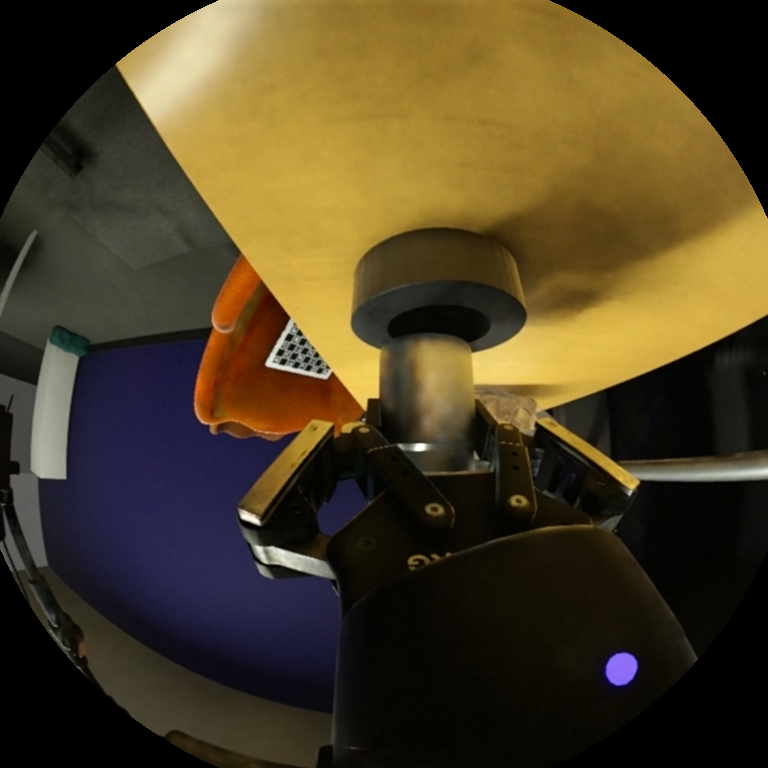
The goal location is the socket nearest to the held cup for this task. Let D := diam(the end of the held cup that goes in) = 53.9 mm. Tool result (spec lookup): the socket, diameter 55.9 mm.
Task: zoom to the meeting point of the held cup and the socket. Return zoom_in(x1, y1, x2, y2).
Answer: zoom_in(330, 220, 600, 490)
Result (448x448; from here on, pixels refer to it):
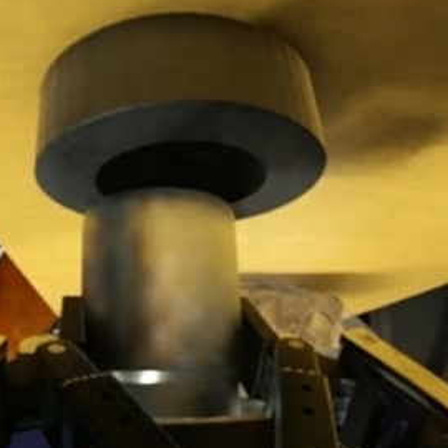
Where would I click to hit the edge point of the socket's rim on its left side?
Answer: (95, 186)
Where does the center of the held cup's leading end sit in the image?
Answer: (158, 207)
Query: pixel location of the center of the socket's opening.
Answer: (181, 182)
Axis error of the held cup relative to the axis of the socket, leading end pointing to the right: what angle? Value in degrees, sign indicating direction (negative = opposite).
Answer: 0
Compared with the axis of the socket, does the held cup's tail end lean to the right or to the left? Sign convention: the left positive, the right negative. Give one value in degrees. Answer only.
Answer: 0
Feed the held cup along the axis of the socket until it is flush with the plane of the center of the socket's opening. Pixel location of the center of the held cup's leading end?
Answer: (157, 200)
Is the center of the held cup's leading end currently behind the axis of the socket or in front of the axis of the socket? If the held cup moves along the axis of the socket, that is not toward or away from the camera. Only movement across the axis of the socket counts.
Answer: Behind
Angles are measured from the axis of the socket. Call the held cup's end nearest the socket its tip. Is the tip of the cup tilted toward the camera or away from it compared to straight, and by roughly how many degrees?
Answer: Toward the camera, 5°
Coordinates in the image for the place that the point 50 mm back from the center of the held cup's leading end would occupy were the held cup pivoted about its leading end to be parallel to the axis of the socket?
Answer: (160, 350)
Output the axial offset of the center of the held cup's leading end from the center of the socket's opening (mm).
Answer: 2 mm
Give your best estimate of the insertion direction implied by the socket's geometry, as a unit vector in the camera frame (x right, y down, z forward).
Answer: [0.01, -0.97, 0.23]
